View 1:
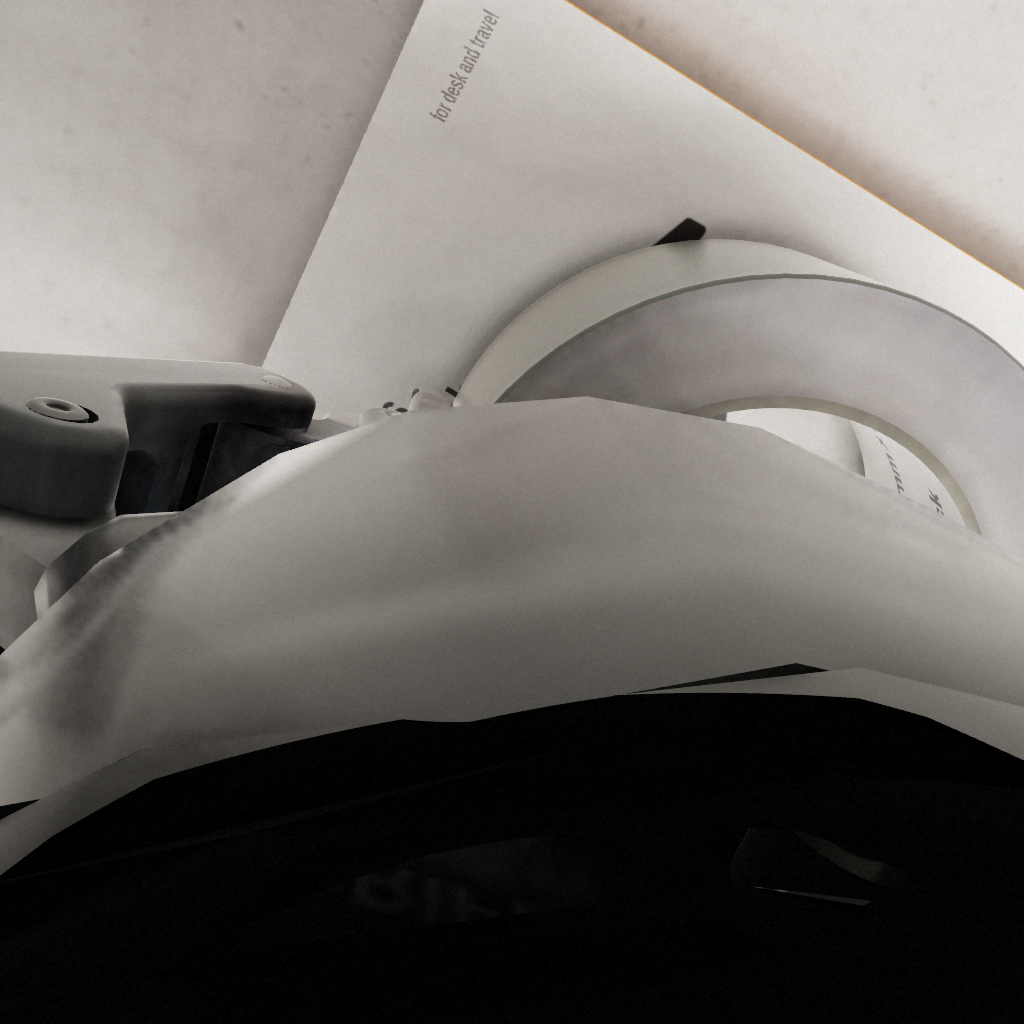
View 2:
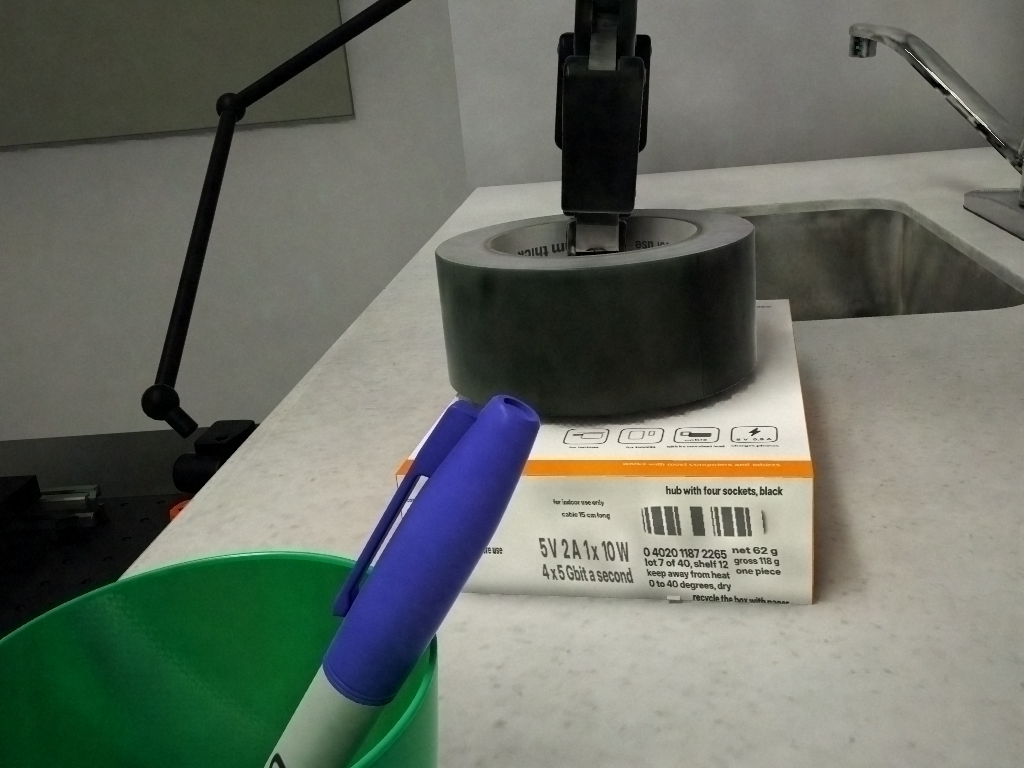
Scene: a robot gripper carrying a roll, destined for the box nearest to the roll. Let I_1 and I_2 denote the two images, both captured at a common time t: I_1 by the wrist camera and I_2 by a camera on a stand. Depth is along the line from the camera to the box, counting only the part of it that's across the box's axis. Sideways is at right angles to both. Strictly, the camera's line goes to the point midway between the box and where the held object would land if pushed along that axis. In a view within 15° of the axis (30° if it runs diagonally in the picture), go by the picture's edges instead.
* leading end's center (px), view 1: x=692, y=512
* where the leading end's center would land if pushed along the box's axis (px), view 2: x=600, y=371
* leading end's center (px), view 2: x=600, y=363

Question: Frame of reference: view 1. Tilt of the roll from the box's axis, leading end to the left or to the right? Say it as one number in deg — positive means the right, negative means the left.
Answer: 0

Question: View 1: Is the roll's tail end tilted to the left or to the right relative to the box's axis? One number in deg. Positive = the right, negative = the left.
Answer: 0
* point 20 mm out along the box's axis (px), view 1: x=737, y=499
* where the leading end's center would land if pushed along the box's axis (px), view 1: x=690, y=506
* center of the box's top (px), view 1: x=713, y=464
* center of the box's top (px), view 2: x=629, y=369

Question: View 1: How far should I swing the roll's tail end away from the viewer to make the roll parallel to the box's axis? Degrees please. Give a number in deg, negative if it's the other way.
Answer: 1

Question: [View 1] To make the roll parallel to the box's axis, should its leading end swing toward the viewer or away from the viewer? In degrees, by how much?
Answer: 1° toward
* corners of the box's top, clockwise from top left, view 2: x=521, y=307, x=790, y=298, x=815, y=476, x=393, y=474

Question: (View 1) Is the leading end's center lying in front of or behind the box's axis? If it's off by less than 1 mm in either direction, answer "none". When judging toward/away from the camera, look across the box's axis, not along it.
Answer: behind

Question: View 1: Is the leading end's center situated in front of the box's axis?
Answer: no
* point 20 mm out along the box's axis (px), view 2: x=626, y=319
